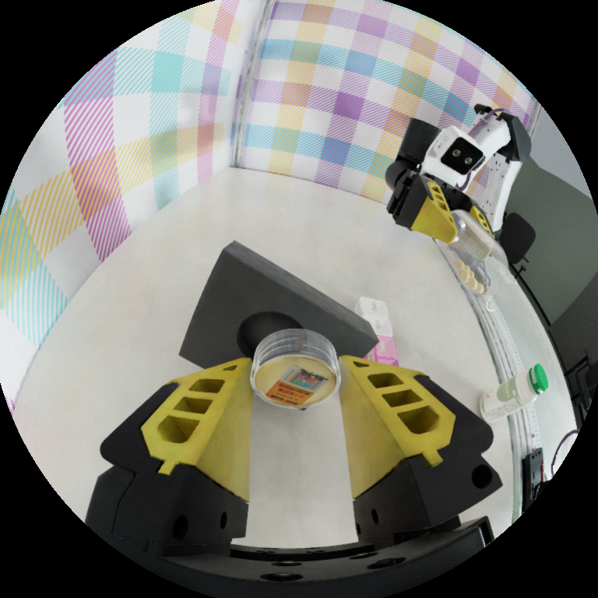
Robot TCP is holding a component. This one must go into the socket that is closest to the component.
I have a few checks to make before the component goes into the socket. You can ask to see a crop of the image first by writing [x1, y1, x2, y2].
[160, 220, 370, 430]
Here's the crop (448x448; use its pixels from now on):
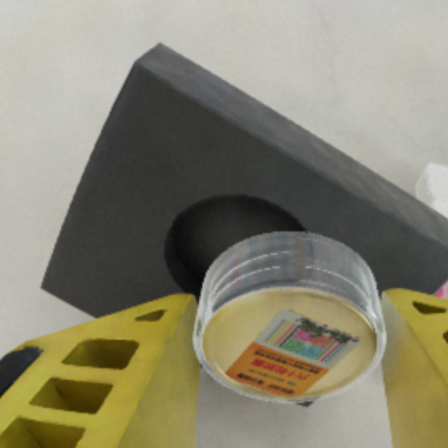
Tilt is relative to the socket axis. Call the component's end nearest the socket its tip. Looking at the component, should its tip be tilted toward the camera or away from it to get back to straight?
away
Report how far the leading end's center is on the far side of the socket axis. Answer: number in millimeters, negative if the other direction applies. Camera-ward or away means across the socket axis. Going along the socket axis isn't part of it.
-4.5
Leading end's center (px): (289, 300)
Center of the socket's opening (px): (238, 260)
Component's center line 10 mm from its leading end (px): (289, 334)
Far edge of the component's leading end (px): (282, 354)
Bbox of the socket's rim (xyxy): [164, 194, 314, 314]
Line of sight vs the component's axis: 45°
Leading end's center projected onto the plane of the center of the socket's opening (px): (289, 250)
